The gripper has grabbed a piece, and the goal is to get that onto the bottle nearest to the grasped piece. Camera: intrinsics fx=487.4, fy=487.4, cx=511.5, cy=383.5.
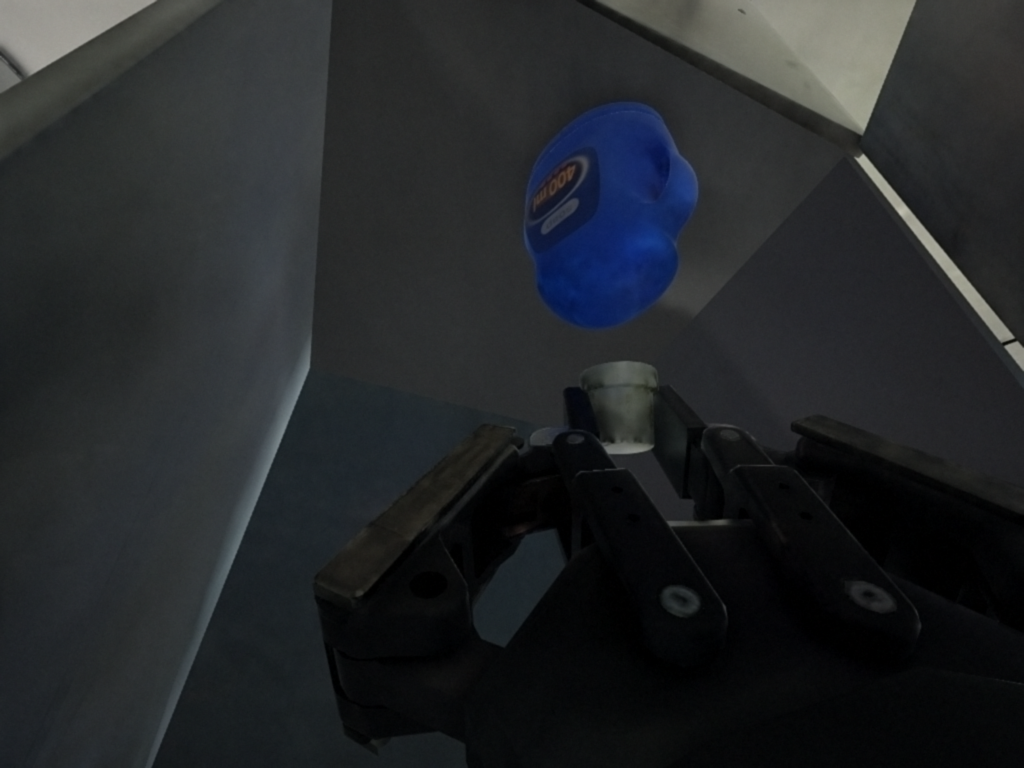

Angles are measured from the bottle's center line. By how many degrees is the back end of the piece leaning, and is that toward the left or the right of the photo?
2.6°, toward the left.

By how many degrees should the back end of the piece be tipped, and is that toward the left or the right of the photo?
2.6°, toward the right.

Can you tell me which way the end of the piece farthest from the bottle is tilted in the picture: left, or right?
Left

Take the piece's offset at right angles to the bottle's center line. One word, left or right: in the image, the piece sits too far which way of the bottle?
left

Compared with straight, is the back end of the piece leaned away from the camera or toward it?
Away from the camera

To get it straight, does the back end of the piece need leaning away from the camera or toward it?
Toward the camera

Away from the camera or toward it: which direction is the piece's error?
Away from the camera.

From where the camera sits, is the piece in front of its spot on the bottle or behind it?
behind
